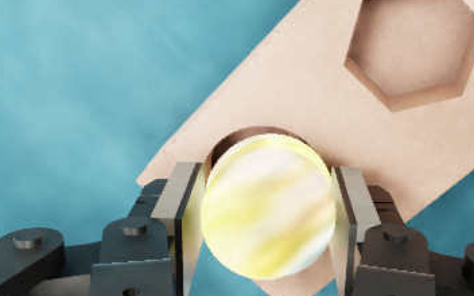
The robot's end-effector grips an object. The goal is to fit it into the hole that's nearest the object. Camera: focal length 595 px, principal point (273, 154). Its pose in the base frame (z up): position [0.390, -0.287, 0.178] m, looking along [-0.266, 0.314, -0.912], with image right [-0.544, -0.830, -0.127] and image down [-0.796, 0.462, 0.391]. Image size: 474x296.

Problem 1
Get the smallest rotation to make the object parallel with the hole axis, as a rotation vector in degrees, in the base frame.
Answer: [-13, -8, 0]
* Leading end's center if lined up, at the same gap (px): (261, 192)
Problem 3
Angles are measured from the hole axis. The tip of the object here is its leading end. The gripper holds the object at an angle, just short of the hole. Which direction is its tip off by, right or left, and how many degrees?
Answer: Left, 2.6 degrees
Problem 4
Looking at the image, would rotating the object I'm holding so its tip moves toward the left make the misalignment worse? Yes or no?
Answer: Yes
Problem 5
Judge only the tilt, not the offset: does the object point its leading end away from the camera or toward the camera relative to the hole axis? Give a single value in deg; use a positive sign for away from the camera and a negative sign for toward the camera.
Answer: 14.7
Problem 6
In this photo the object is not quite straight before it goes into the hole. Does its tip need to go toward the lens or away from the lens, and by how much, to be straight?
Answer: Toward the lens, 14.7°
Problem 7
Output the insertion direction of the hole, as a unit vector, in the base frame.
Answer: [0.00, 0.00, -1.00]
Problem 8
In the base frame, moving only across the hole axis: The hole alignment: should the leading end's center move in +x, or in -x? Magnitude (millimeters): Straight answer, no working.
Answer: +x, 1.8 mm
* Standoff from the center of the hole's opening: 3.9 mm
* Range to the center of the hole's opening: 16.9 cm
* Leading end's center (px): (268, 195)
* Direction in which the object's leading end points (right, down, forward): [0.01, -0.17, 0.99]
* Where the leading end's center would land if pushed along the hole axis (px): (270, 188)
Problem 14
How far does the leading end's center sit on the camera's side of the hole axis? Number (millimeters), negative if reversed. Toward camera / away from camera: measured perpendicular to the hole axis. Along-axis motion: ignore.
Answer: -0.2
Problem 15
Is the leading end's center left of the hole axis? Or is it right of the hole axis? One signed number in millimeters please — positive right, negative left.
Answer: 2.2
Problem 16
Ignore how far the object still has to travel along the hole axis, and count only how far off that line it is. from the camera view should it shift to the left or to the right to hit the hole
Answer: to the left
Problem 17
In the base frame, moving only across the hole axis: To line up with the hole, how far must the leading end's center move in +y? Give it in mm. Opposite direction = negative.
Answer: 1.3
